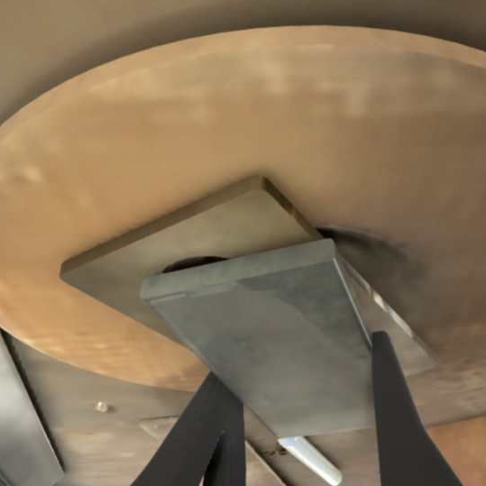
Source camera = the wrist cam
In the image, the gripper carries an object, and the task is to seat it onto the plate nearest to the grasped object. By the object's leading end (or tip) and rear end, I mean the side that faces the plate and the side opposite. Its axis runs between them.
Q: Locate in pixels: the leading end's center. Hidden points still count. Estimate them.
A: (296, 353)

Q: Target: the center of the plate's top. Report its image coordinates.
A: (286, 337)

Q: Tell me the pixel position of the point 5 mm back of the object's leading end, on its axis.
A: (297, 373)

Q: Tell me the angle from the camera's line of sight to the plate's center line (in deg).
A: 67 degrees

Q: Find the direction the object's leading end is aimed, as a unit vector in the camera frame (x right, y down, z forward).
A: [-0.01, -0.79, 0.62]

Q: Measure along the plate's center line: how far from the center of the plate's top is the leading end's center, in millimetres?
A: 6 mm

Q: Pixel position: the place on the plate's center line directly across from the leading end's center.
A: (288, 359)

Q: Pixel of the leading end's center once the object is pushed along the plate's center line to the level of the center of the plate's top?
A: (295, 331)

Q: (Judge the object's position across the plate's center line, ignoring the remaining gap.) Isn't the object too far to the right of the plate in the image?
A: Yes

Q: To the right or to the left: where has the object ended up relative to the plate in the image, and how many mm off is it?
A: To the right, 2 mm

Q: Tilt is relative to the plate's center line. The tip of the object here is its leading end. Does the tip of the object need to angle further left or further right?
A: Further left

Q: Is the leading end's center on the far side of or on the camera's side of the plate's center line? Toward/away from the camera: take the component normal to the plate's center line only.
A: Camera's side

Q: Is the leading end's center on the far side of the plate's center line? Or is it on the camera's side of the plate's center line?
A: Camera's side

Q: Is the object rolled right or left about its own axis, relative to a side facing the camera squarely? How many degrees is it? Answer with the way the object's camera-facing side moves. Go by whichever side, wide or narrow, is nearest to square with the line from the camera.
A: Left, 16 degrees

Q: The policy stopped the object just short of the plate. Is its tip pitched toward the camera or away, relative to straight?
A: Its tip is pitched away from the camera.

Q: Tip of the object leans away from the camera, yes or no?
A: Yes
